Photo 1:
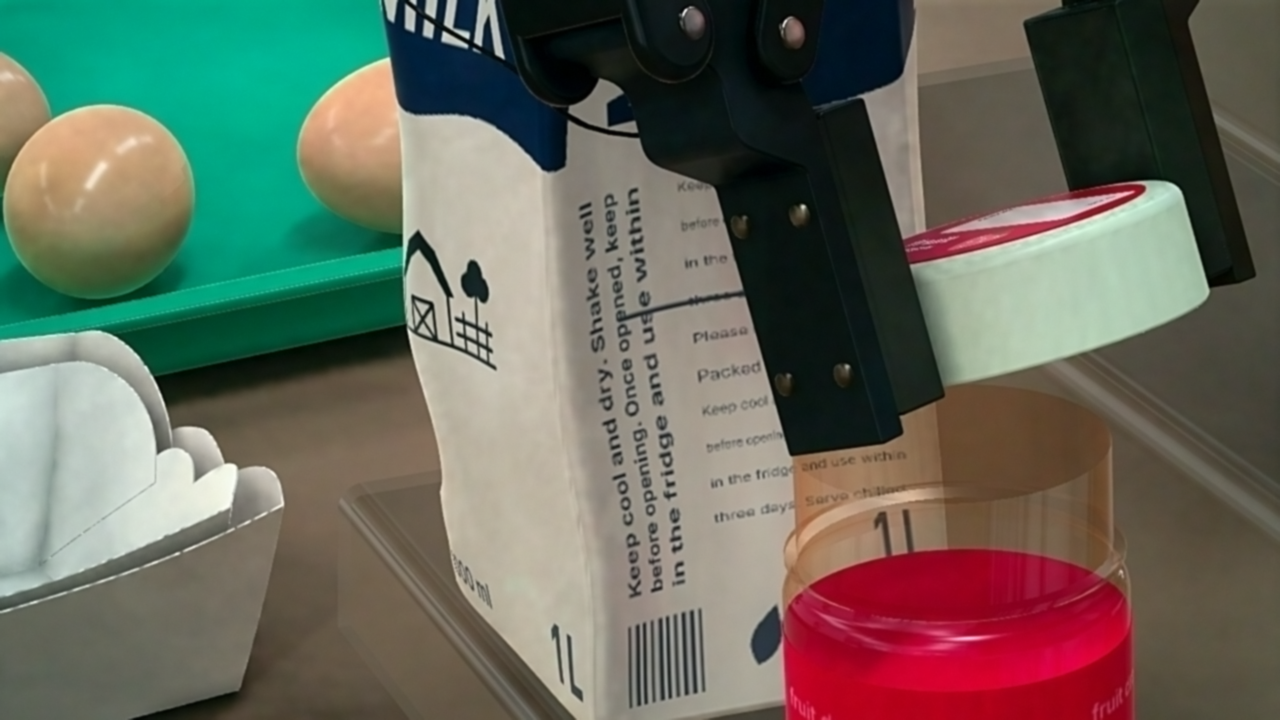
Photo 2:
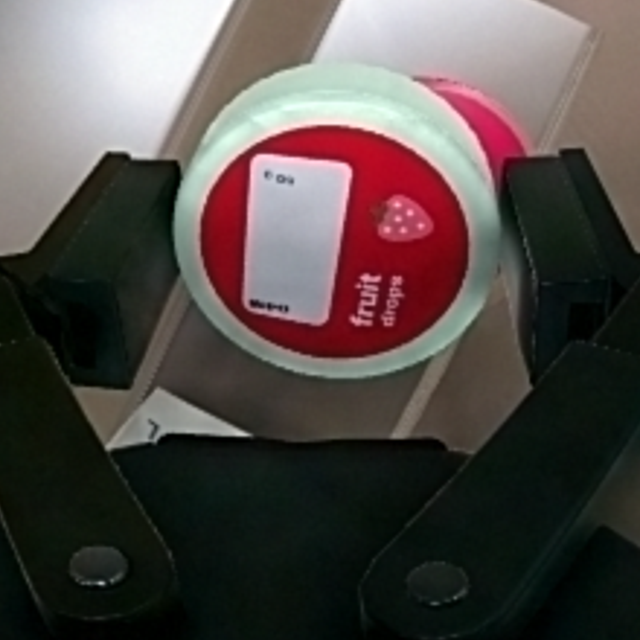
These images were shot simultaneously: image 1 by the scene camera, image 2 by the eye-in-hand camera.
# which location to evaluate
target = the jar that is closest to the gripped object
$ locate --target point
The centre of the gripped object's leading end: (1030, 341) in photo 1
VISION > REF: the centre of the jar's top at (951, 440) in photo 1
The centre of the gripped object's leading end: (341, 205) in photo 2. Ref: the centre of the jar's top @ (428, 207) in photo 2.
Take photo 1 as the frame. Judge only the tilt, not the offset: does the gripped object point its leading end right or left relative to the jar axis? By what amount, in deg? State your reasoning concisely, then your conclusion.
Leading end at (1030, 341)
10 mm back along its center line: (1012, 277)
If it were straight, that would be at (1027, 278)
The difference has a component of 14.7 px left
At about 6.74 px/mm, that's 14.7 / 6.74 = 2.2 mm
Its rear end leans asin(2.2 / 10) = 13° that way, so its leading end points right
Final answer: right, 13 degrees
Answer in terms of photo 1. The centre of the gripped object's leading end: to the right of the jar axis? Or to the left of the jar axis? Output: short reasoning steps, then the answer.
Leading end at (1030, 341), jar at (951, 440)
Gap along the axis ≈ 10.9 mm
Pushed straight on, it lands at (1032, 409)
Its miss has a component of 82.3 px right
Scale that way ≈ 6.73 px/mm
Offset = 82.3 / 6.73 = 12.2 mm
Final answer: right
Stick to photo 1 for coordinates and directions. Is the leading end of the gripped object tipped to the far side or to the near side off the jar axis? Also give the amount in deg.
near side, 13 degrees
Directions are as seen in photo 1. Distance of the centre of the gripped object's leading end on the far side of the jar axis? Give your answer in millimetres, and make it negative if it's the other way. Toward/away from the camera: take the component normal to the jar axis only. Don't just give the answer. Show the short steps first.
Leading end at (1030, 341), jar at (951, 440)
Gap along the axis ≈ 10.9 mm
Pushed straight on, it lands at (1032, 409)
Its miss has a component of 28.2 px to the far side
Scale that way ≈ 2.52 px/mm
Offset = 28.2 / 2.52 = 11.2 mm
Final answer: 11.2
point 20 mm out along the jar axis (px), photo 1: (945, 314)
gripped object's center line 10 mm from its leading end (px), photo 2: (337, 229)
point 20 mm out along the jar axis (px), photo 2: (435, 221)
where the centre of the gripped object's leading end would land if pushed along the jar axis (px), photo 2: (343, 198)
